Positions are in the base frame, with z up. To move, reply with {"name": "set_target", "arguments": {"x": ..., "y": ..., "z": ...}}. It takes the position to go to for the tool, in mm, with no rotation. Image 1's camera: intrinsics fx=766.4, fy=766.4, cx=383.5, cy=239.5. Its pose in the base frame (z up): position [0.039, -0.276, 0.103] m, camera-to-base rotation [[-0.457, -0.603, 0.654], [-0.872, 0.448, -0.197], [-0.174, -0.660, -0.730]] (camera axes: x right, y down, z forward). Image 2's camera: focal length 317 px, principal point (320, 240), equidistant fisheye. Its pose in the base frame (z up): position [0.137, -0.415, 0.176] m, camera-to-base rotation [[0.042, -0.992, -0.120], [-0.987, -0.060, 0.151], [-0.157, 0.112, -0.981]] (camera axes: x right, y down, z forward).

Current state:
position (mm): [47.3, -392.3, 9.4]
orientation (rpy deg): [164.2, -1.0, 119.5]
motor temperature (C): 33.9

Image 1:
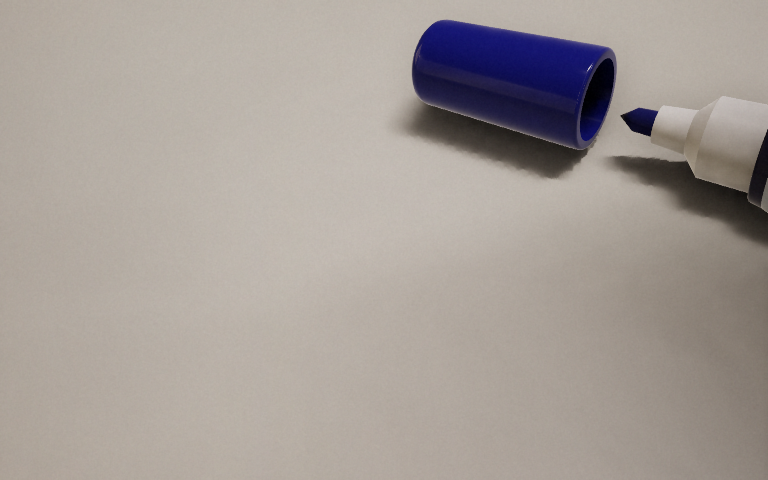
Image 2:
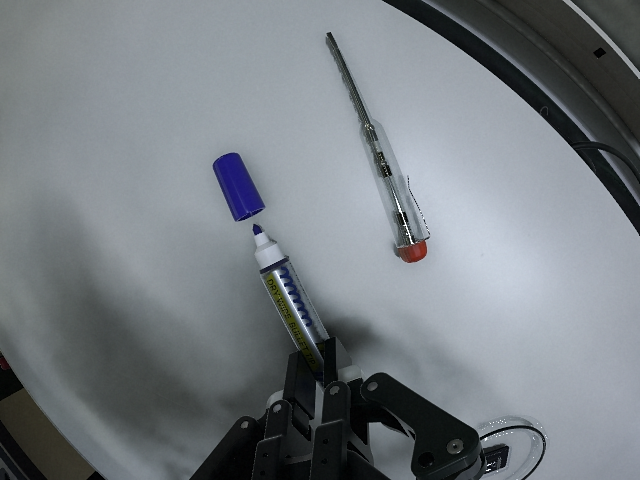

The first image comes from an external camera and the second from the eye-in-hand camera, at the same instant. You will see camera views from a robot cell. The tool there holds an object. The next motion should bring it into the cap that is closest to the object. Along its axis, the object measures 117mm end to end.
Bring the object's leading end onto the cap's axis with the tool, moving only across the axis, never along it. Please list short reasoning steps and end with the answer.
Now at [47.3, -392.3, 9.4]
Move by [0.5, -0.9, 1.3]
x: 47.3 + 0.5 = 47.8
y: -392.3 - 0.9 = -393.2
z: 9.4 + 1.3 = 10.7
Answer: {"name": "set_target", "arguments": {"x": 47.8, "y": -393.2, "z": 10.7}}
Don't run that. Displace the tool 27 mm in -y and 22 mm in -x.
{"name": "set_target", "arguments": {"x": 25.3, "y": -419.3, "z": 9.4}}
